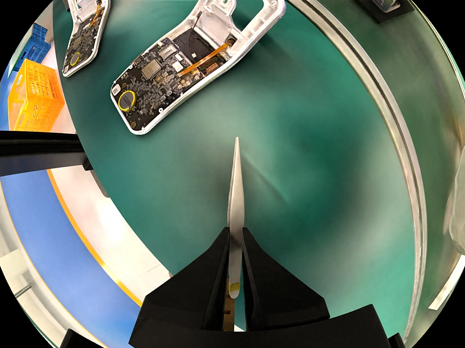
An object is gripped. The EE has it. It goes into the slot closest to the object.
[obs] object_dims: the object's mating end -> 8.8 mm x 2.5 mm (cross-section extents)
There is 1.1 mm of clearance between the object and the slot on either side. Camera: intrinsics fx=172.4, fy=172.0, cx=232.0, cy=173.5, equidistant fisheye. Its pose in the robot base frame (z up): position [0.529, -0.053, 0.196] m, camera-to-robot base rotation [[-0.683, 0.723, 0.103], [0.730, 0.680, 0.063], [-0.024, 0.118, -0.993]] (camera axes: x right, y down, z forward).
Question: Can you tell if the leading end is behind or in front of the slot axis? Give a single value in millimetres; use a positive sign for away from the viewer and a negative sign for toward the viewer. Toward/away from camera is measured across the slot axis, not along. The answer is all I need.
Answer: 5.5
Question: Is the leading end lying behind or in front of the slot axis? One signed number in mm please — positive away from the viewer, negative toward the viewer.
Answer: 5.5
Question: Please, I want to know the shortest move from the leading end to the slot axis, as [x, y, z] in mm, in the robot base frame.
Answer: [2.6, -4.3, 4.6]
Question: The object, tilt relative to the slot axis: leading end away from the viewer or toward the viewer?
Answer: Away
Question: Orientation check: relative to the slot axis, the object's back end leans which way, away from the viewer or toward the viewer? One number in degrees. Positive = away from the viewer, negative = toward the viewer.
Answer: -4
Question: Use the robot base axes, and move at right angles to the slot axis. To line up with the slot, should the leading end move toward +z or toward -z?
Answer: +z
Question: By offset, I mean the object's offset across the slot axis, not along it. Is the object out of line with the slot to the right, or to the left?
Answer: right
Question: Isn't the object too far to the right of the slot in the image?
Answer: Yes
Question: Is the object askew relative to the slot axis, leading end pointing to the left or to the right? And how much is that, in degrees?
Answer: Right, 11°
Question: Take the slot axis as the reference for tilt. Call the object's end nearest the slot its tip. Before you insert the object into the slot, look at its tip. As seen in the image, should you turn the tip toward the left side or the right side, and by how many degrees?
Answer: The left side, 11 degrees
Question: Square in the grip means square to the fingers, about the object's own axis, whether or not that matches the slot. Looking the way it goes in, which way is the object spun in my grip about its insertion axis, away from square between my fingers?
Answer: Counterclockwise
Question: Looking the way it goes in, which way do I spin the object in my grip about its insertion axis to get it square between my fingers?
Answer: Clockwise
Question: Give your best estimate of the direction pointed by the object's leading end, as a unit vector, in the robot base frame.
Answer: [0.73, 0.68, -0.02]
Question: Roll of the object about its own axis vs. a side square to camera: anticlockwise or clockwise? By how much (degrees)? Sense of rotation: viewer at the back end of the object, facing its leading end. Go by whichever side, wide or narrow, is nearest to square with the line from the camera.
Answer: Unclear from this view: somewhere between 3° anticlockwise and 35° anticlockwise. A closer look or another angle would help.
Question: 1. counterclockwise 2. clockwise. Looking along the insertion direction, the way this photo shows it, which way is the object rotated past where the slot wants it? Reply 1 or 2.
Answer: 1
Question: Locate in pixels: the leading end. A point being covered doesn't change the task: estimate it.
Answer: [234, 297]
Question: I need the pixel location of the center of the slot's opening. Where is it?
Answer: [224, 311]
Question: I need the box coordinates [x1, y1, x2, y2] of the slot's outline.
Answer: [217, 308, 230, 314]
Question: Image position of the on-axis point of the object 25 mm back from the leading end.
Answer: [234, 276]
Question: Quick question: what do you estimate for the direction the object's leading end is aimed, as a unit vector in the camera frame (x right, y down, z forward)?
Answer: [0.00, 0.99, 0.14]
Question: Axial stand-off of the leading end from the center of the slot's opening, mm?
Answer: 16.8 mm
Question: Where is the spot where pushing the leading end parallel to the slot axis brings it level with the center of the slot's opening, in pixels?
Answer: [230, 308]
